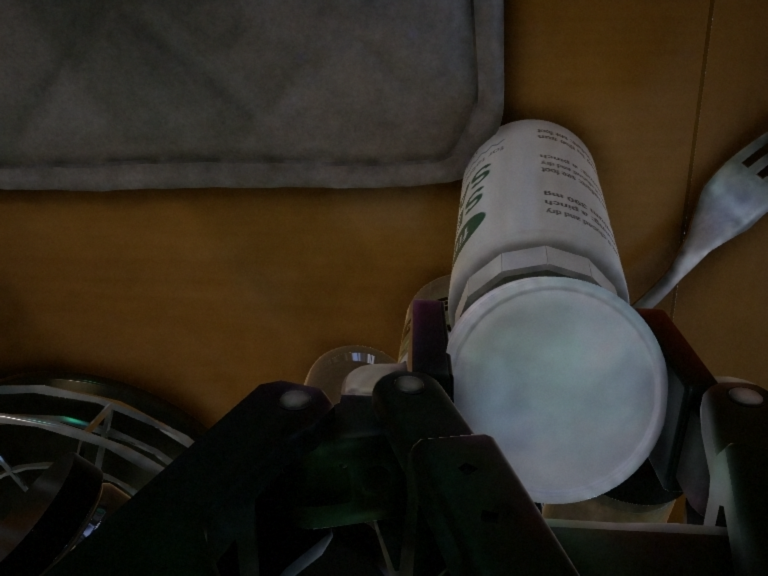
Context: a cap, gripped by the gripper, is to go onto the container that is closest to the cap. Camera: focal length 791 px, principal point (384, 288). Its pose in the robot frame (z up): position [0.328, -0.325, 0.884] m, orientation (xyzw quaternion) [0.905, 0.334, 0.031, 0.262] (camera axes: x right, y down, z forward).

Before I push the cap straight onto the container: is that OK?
No. Tilt the cap's rear end 9° left and 28° to the far side, pivoting on its leading end. Then guide it straight on.
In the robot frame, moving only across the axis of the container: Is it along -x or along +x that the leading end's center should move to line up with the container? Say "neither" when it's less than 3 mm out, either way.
neither
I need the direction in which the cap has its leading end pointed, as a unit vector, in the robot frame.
[0.24, -0.43, -0.87]
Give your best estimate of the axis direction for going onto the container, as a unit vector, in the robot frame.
[0.00, 0.00, -1.00]
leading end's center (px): (544, 382)
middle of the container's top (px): (539, 337)
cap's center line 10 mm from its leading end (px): (553, 389)
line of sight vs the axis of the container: 33°
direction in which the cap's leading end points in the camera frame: [0.03, -0.02, 1.00]
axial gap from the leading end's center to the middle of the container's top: 16 mm
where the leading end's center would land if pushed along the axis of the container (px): (539, 338)
